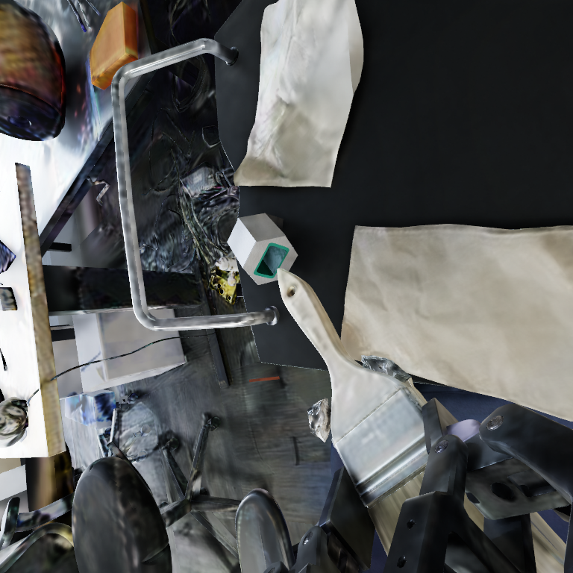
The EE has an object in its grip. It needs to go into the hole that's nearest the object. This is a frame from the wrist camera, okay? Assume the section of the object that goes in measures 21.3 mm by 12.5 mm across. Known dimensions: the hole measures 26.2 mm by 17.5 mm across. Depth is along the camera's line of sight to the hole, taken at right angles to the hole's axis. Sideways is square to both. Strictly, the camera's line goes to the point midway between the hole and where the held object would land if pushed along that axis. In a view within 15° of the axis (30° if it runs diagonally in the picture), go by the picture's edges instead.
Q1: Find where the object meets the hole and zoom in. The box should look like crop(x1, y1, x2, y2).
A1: crop(220, 220, 360, 360)
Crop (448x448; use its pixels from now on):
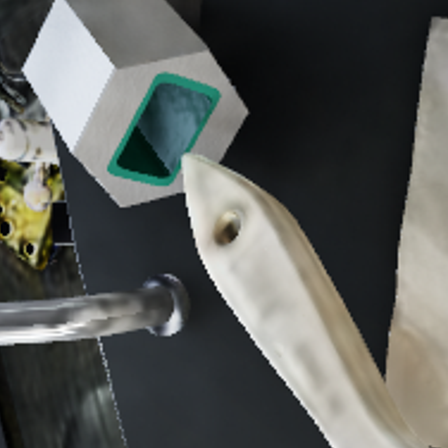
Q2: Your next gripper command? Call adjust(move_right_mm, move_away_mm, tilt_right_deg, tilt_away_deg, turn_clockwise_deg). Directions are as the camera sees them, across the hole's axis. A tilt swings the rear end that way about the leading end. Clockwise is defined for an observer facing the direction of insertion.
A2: adjust(-2.6, -4.5, 3, -1, -10)
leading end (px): (199, 161)
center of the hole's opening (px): (164, 131)
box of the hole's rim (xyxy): [113, 79, 214, 180]
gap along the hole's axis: 12.1 mm
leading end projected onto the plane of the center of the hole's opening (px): (180, 136)
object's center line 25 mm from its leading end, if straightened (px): (243, 219)
